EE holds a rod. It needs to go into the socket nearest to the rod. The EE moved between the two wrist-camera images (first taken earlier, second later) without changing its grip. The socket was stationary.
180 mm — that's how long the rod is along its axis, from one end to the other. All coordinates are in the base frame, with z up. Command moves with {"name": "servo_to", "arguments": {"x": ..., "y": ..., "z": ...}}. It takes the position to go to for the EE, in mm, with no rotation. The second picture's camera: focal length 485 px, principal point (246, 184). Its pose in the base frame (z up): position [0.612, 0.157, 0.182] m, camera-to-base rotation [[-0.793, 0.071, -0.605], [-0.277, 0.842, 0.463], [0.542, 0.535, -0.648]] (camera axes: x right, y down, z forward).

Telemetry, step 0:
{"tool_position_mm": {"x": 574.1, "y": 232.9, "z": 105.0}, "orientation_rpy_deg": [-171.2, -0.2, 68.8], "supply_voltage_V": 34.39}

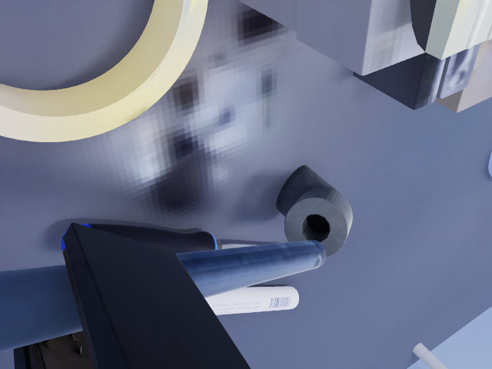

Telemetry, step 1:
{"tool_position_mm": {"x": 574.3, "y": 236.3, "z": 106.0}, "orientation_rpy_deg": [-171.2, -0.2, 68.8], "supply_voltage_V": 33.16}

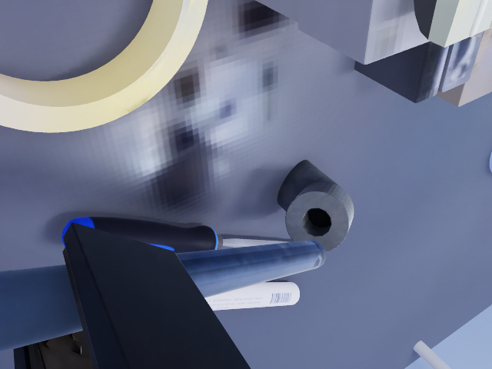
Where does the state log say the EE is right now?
{"x": 574.3, "y": 236.3, "z": 106.0}

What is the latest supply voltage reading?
33.16 V

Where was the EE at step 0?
{"x": 574.1, "y": 232.9, "z": 105.0}
